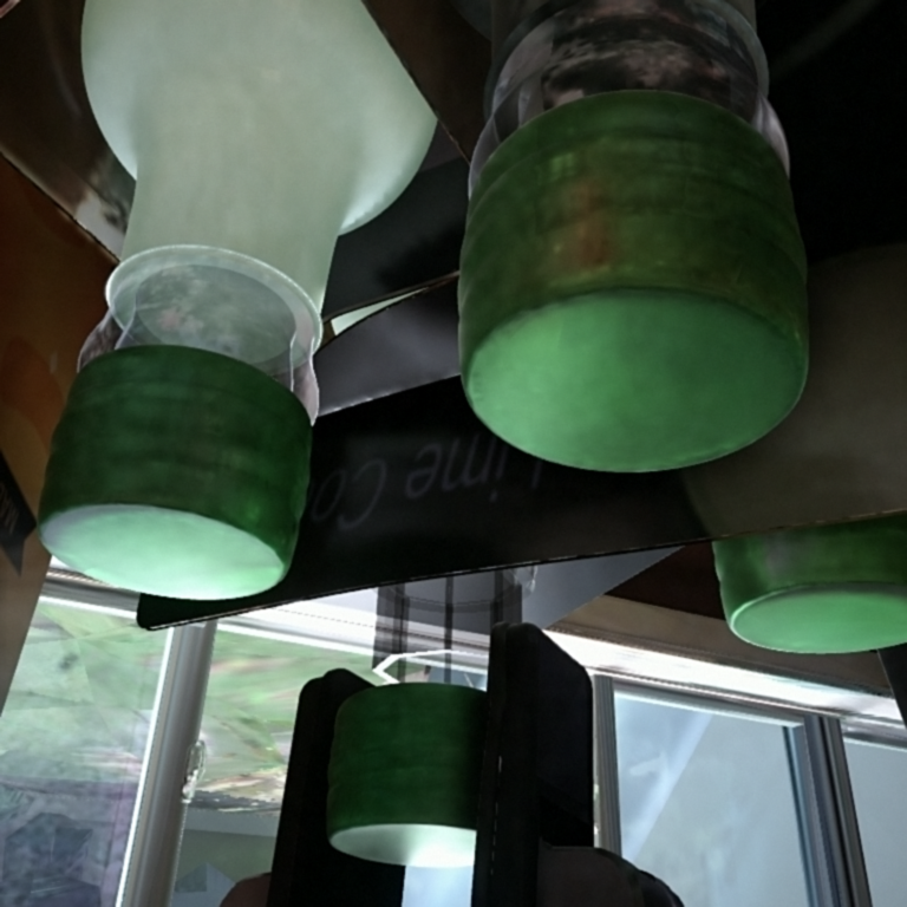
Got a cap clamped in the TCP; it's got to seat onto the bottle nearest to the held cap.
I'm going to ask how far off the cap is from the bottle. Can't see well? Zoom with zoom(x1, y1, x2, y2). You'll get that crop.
zoom(270, 540, 600, 870)
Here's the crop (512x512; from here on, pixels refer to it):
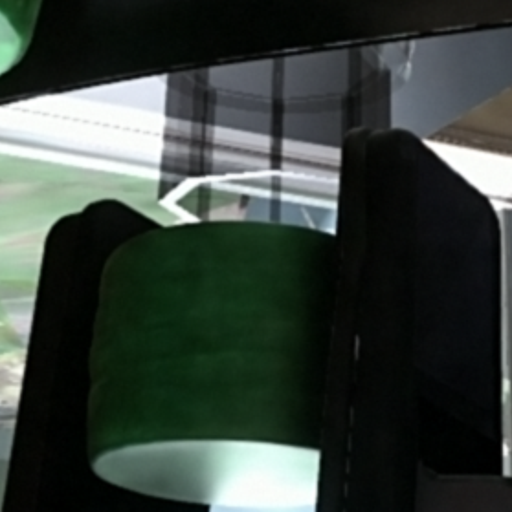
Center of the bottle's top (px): [274, 206]
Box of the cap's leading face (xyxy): [104, 214, 392, 315]
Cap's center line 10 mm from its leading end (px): [242, 383]
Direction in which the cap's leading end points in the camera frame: [0.03, -0.81, 0.59]
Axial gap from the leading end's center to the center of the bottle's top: 5.6 mm
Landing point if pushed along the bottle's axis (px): [251, 207]
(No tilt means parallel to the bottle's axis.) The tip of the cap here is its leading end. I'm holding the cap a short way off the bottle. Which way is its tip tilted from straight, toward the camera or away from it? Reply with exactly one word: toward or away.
away
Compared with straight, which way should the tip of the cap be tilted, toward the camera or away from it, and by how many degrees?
Toward the camera, 6°
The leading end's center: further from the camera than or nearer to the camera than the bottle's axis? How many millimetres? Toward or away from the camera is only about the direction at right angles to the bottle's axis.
Further, 0.4 mm
